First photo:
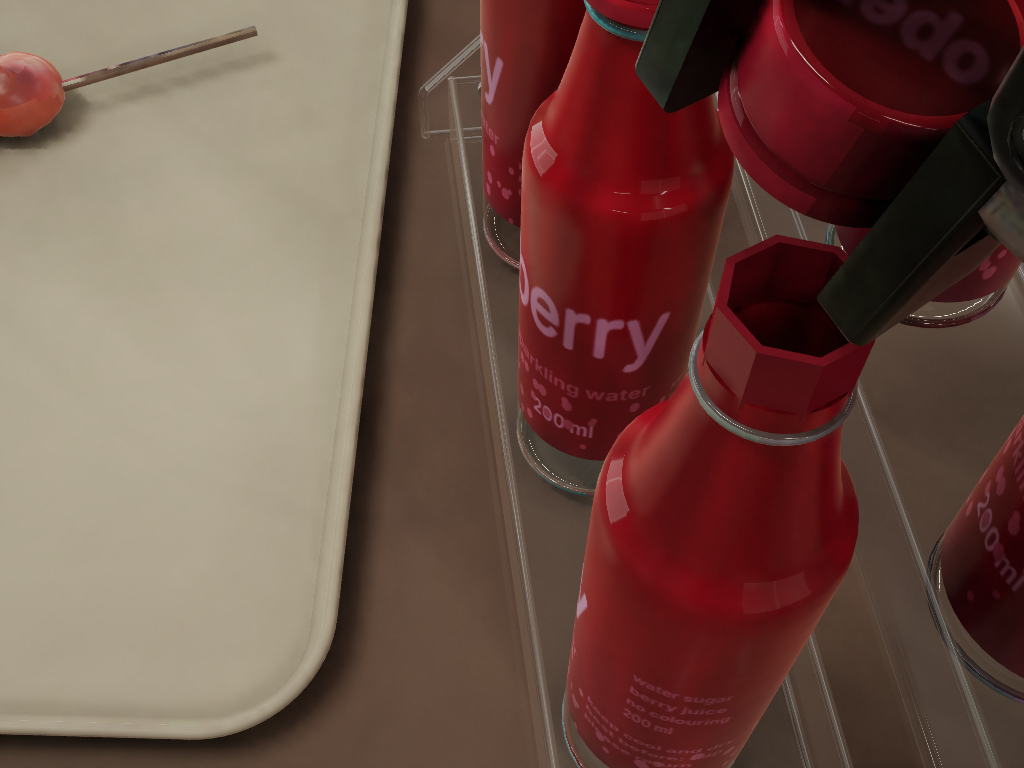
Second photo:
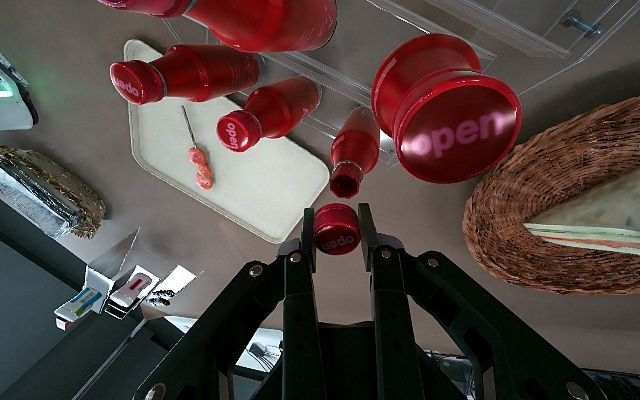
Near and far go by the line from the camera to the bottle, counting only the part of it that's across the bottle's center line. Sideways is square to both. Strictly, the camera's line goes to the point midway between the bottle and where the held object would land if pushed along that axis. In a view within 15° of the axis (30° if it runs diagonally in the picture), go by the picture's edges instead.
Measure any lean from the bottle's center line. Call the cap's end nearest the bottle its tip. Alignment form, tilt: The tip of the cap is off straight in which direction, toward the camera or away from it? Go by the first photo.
The tip is off straight by 8° away from the camera.
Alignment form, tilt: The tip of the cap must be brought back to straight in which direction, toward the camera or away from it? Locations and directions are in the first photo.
The tip must be brought back 8° toward the camera.
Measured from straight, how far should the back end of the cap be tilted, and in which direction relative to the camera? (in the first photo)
8°, away from the camera
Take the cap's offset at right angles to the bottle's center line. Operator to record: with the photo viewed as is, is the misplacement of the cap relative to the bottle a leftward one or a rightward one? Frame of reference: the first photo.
Leftward
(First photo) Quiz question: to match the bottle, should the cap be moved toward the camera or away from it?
Away from it
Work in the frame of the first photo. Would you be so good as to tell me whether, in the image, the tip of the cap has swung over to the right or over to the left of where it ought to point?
It has swung 11° over to the left.
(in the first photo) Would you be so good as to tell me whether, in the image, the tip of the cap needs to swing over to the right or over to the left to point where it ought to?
It needs to swing 11° over to the right.
